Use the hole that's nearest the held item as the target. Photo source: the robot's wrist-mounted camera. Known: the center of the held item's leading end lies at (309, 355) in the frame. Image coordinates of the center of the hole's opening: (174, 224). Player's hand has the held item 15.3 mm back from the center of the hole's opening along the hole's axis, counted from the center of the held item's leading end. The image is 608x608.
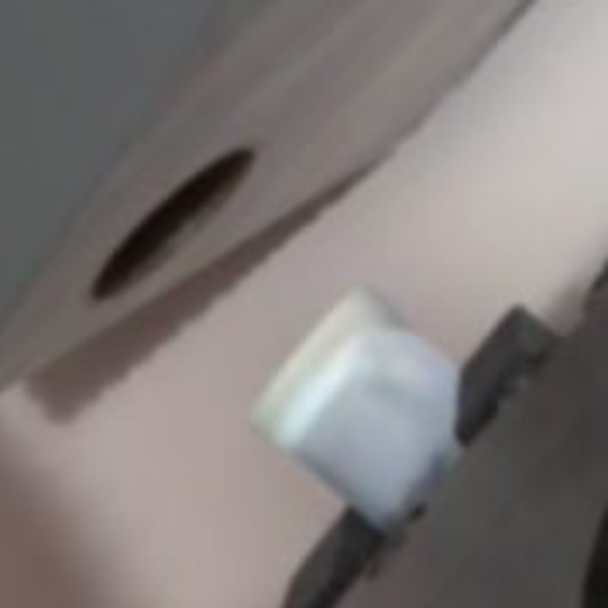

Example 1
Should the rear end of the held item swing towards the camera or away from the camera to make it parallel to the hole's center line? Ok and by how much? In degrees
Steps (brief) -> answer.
If it were straight, the held item would be seen about 83° from end-on
It's seen about 83° from end-on
Its rear end leans 83 - 83 = 0°
=> 0°
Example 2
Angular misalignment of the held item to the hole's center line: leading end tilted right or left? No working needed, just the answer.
Left
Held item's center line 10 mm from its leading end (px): (403, 435)
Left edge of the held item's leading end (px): (248, 427)
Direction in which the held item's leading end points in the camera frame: [-0.77, -0.61, 0.16]
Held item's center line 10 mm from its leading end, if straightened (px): (394, 445)
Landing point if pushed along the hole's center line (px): (183, 221)
